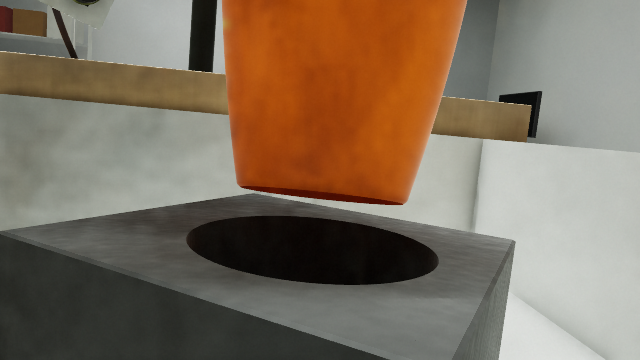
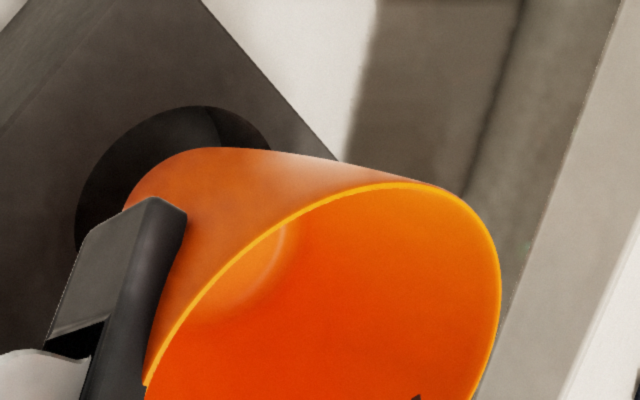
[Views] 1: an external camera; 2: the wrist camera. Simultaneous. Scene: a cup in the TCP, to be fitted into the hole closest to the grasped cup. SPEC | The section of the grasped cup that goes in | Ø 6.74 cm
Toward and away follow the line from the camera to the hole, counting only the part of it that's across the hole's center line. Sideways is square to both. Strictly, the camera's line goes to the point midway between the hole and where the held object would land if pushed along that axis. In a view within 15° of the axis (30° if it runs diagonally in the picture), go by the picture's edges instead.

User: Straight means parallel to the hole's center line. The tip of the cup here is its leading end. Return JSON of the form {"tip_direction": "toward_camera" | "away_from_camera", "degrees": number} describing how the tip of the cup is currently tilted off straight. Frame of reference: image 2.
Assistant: {"tip_direction": "away_from_camera", "degrees": 10}
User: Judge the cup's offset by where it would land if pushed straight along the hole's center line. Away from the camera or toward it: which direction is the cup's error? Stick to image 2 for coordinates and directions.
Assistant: Toward the camera.
